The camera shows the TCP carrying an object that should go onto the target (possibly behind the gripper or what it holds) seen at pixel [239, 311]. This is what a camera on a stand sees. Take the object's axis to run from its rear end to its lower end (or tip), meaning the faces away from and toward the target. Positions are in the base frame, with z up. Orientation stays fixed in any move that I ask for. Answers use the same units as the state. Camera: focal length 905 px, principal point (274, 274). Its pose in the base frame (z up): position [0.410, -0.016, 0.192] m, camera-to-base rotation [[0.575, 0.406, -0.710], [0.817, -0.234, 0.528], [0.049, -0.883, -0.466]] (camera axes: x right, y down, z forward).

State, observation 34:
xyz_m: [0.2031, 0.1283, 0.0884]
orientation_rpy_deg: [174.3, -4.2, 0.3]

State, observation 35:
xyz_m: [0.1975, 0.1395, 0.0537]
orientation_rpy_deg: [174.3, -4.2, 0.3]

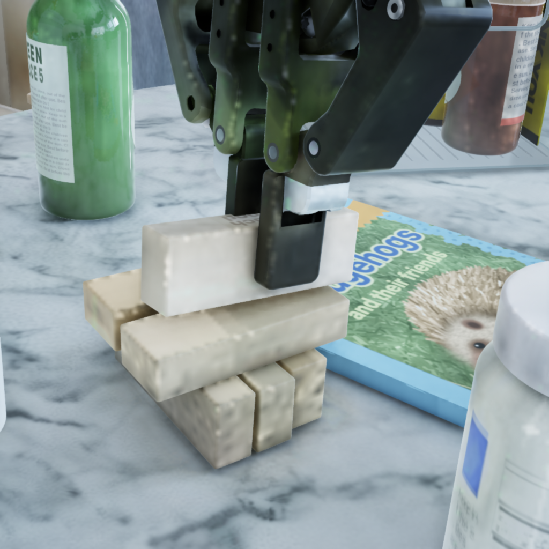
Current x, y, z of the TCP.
[0.1975, 0.1395, 0.0537]
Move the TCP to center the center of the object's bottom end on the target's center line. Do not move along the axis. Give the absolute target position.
[0.1971, 0.1350, 0.0537]
